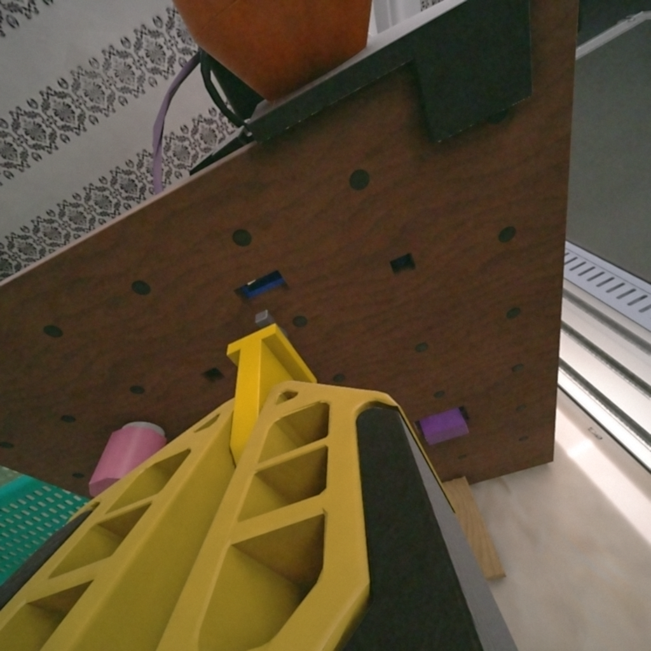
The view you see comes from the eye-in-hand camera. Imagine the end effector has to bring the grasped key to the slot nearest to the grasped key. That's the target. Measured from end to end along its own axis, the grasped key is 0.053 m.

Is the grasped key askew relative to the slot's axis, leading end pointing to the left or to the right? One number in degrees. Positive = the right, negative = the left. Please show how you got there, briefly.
Leading end at (274, 330)
20 mm back along its center line: (275, 376)
If it were straight, that would be at (274, 380)
The difference has a component of 0.6 px to the right
At about 3.82 px/mm, that's 0.6 / 3.82 = 0.2 mm
Its back end leans asin(0.2 / 20) = 1° that way, so its leading end points to the left
Answer: -1

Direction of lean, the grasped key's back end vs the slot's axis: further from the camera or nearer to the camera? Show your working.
If it were straight, the grasped key would be seen about 42° from end-on
It's seen about 38° from end-on
Its back end leans 42 - 38 = 4° nearer to the camera, so its leading end points further from the camera
Answer: nearer

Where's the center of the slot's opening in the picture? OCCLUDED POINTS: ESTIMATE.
(261, 289)

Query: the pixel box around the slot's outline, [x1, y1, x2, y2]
[233, 270, 289, 307]

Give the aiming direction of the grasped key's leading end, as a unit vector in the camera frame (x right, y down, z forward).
[-0.12, -0.60, 0.79]

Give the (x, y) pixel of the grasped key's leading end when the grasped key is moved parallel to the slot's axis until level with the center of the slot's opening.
(274, 289)

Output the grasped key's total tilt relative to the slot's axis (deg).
4°
